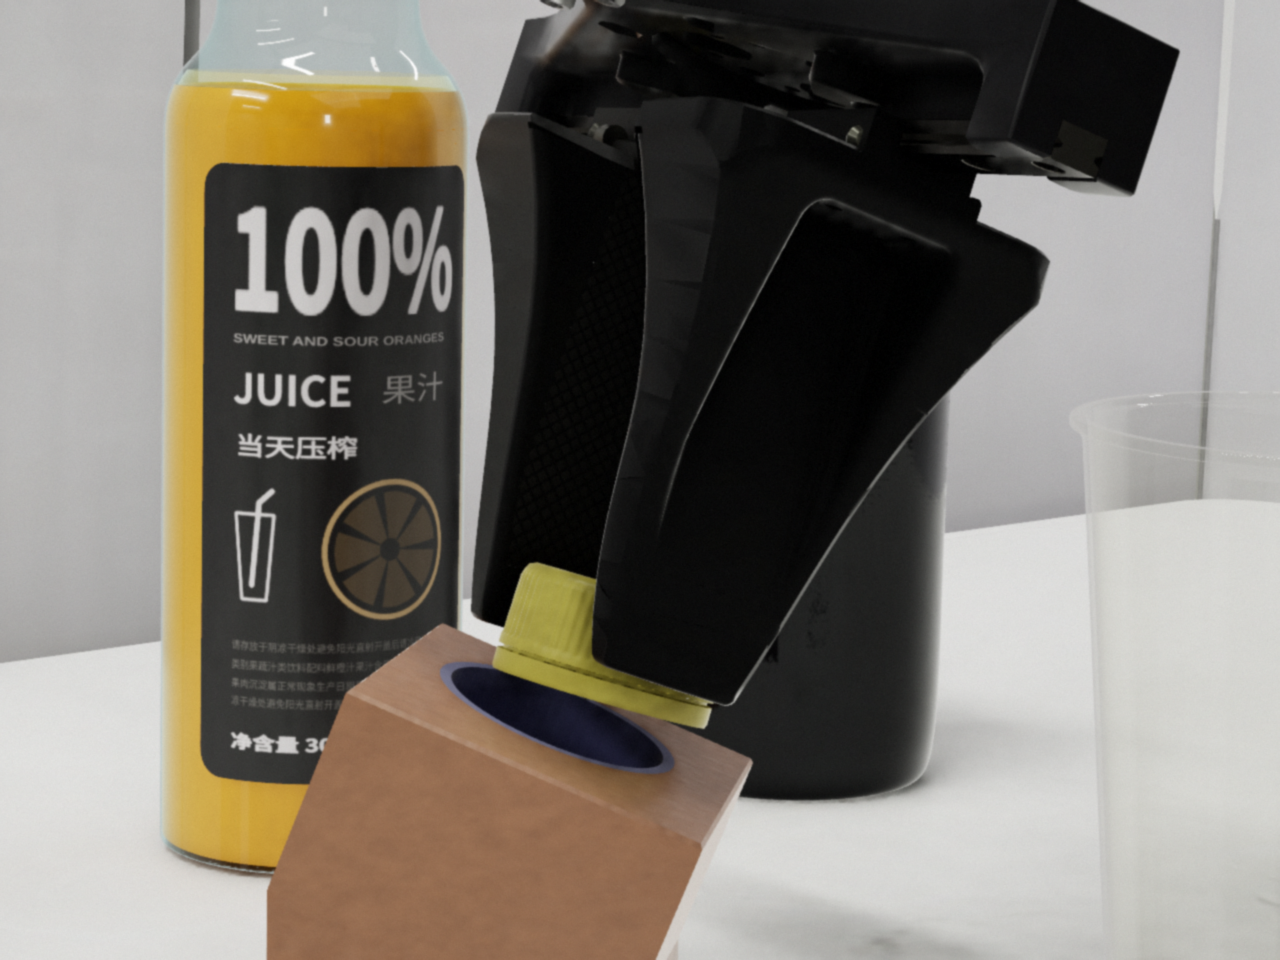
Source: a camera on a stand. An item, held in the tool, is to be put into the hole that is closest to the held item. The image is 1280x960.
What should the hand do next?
Swing the item's back end 6.3 deg right and 11.1 deg to the near side, pivoting on its leading end. Move the item 4.2 mm left and 1.2 mm to the far side. Then slide it straight in.
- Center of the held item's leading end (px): (598, 697)
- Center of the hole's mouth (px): (557, 716)
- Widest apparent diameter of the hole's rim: 228 px
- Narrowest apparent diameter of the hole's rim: 55 px
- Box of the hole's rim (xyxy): [451, 667, 662, 768]
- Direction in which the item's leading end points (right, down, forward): [-0.28, 0.96, -0.03]
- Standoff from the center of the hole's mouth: 5.1 mm
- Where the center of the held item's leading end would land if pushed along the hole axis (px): (584, 730)
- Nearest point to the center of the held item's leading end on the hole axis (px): (571, 683)
